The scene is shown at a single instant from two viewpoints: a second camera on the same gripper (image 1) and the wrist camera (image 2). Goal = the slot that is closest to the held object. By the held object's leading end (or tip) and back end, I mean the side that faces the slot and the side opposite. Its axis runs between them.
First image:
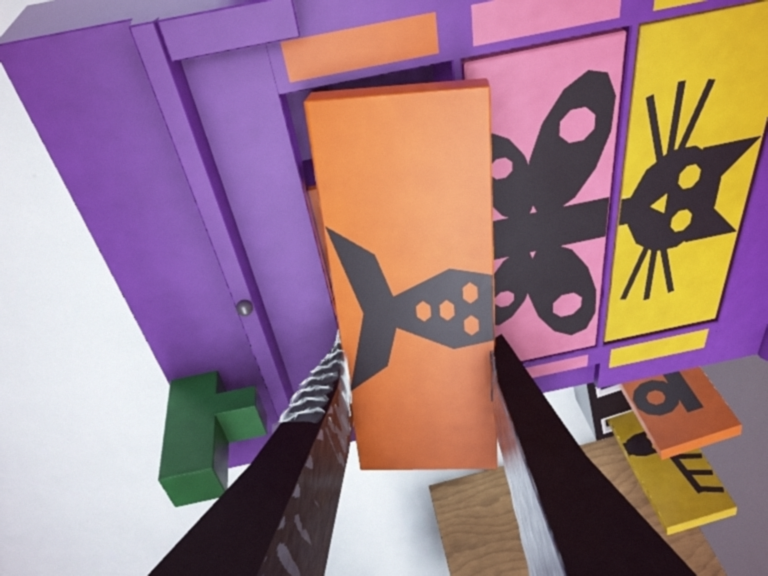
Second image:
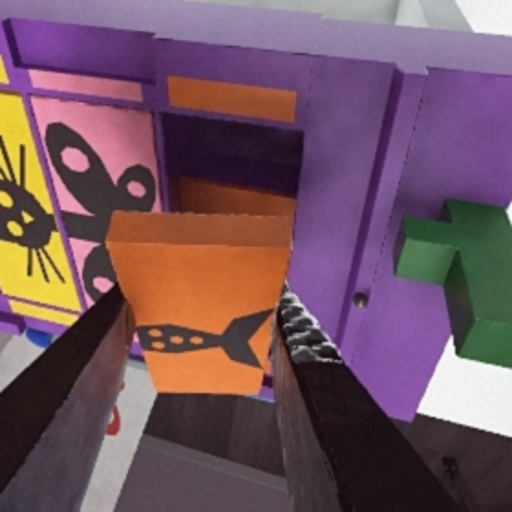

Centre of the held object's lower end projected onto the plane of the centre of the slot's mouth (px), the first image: [401, 250]

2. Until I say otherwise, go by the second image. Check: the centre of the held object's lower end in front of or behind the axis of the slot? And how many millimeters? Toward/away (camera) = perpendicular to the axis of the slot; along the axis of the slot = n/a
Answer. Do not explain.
3 mm behind
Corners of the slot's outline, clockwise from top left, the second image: [159, 110], [305, 131], [280, 360], [181, 337]
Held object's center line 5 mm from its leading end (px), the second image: [205, 332]
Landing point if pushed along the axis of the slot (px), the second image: [223, 261]
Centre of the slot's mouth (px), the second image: [229, 256]

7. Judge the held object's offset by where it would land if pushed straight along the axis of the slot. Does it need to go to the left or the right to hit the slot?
right

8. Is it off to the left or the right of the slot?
left
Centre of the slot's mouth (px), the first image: [395, 260]

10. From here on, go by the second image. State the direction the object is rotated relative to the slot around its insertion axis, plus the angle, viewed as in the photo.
clockwise, 3°

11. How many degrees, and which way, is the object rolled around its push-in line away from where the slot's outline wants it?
3° clockwise.
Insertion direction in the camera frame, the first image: [-0.16, -0.63, 0.76]
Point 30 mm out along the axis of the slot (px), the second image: [198, 355]
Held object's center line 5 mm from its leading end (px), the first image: [414, 306]

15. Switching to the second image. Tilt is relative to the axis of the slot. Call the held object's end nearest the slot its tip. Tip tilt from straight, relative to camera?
9° toward the camera.
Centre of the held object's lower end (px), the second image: [206, 312]
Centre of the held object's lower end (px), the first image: [415, 295]

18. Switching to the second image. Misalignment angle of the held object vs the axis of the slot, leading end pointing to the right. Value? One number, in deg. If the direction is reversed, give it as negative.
-14
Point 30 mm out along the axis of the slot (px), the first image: [419, 345]
